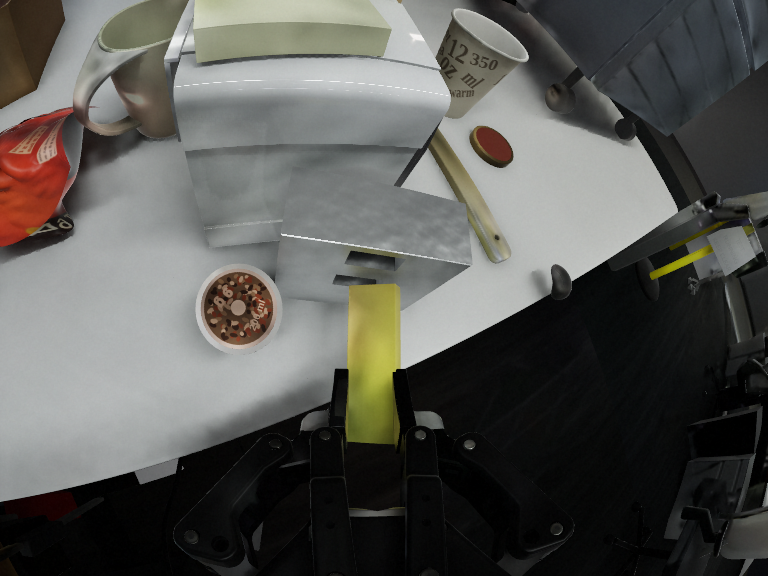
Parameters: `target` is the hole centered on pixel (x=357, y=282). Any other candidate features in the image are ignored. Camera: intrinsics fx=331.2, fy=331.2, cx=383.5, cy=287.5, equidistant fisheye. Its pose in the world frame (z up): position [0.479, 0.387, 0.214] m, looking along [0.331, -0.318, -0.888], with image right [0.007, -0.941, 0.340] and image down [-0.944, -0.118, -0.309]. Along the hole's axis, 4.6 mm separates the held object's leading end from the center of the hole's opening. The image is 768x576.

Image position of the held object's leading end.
(375, 285)
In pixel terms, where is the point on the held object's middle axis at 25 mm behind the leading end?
(374, 332)
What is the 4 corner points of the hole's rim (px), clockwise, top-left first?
(336, 274), (385, 280), (375, 289), (330, 284)
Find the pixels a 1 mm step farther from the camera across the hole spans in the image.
0.6
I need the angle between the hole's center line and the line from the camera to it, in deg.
70
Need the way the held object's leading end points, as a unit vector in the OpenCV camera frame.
[0.00, -0.97, 0.24]
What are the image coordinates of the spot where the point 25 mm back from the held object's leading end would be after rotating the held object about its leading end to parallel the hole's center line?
(374, 332)
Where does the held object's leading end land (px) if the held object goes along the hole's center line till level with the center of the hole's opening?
(375, 277)
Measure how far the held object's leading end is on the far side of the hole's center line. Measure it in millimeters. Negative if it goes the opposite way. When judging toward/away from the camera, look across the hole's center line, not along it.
-8.5
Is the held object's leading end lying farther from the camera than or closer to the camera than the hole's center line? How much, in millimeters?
8.5 mm closer
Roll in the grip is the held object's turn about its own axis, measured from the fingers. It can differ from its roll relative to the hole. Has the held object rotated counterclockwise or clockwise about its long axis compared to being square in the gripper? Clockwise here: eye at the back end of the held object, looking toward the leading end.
Counterclockwise
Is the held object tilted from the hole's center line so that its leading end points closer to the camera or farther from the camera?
Closer
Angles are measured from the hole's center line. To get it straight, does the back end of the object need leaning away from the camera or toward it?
Toward the camera
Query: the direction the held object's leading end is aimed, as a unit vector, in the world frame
[1.00, 0.04, 0.09]
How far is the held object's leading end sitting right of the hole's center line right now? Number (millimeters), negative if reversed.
9.7
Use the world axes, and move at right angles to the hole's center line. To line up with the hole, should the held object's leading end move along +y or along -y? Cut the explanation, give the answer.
+y
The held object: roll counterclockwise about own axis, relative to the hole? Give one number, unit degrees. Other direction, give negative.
31
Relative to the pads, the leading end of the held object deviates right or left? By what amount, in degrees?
0°
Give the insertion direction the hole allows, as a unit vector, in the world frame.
[1.00, 0.00, 0.00]
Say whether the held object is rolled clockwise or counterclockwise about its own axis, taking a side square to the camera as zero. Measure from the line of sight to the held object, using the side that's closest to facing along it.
Counterclockwise
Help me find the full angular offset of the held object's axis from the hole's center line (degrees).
5
